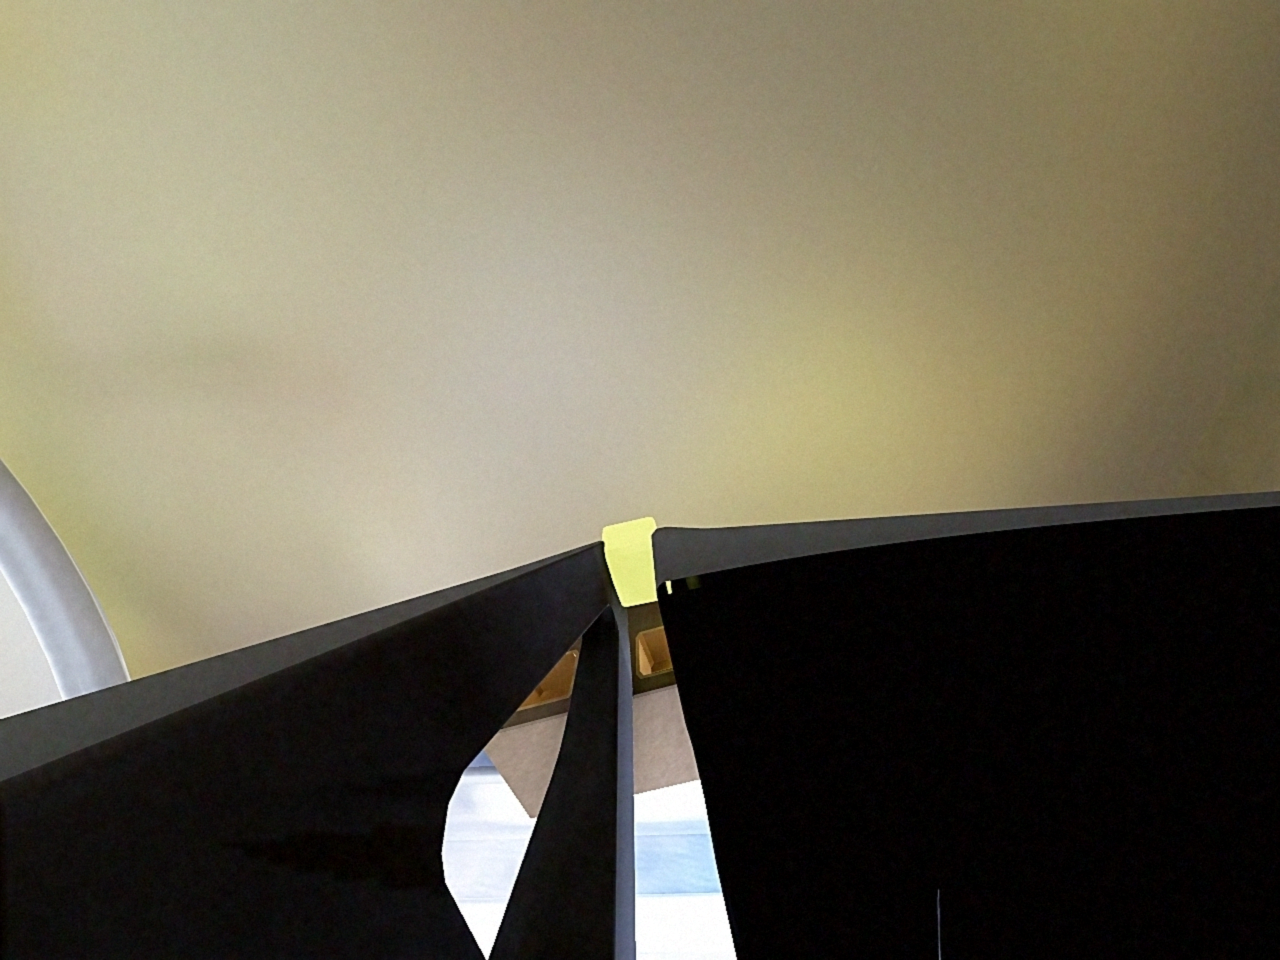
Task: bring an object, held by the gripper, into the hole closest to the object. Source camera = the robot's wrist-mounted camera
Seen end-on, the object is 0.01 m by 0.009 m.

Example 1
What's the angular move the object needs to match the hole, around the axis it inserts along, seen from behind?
3 degrees counterclockwise
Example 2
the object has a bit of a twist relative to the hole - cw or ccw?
cw
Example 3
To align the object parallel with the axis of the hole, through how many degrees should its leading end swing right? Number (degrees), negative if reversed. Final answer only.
+1
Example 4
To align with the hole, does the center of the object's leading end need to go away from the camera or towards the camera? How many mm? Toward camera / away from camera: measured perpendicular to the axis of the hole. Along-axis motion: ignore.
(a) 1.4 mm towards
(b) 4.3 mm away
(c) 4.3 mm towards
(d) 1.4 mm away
c
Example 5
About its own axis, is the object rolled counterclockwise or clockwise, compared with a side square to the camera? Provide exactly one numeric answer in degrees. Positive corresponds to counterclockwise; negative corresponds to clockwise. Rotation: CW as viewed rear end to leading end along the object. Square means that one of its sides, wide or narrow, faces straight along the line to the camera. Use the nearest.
-13
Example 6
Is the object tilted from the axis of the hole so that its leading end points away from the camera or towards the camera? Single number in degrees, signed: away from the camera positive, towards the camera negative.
+9
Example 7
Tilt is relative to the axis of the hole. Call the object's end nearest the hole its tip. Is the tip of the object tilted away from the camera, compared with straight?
Yes
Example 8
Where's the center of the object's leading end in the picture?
(646, 588)
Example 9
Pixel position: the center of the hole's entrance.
(667, 646)
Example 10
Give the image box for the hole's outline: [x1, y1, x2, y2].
[638, 620, 701, 676]
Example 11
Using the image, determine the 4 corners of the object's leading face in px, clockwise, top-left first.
(622, 577), (669, 567), (673, 600), (621, 611)
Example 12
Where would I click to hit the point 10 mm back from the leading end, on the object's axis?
(632, 550)
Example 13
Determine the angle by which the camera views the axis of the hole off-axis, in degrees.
47
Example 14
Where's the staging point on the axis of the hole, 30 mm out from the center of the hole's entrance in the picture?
(617, 516)
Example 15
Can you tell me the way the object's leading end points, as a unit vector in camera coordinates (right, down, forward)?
[0.26, 0.83, 0.50]
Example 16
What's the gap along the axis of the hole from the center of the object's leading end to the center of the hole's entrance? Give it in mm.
11.4 mm
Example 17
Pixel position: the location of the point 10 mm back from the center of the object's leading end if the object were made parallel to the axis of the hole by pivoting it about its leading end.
(630, 546)
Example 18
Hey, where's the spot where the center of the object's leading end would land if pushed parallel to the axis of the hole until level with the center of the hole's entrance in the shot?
(663, 632)
